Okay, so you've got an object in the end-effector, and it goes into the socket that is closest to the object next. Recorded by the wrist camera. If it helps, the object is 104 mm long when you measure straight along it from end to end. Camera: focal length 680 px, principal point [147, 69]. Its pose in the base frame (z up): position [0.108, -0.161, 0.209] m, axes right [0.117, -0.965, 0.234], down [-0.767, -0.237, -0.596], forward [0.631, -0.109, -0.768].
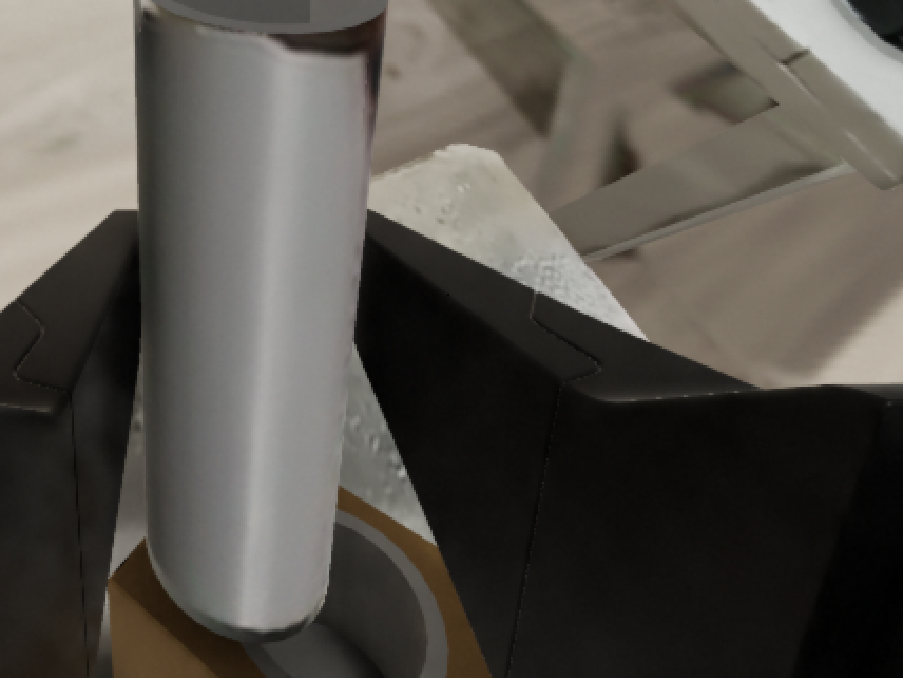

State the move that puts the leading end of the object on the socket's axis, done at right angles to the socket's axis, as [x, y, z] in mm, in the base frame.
[0.4, -15.8, 5.3]

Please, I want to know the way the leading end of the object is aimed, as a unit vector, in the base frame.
[-0.51, -0.28, -0.81]

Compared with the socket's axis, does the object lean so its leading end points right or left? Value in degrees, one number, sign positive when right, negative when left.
-0.6

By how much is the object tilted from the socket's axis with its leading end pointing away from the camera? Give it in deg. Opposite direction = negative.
+0.3
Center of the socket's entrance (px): [326, 599]
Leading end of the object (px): [233, 550]
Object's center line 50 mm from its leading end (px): [241, 316]
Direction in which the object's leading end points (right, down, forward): [0.02, 0.94, 0.33]
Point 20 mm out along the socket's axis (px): [333, 516]
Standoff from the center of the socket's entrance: 9.8 mm
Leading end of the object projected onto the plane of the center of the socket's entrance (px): [232, 589]
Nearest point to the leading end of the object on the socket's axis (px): [330, 559]
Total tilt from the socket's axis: 0.7°
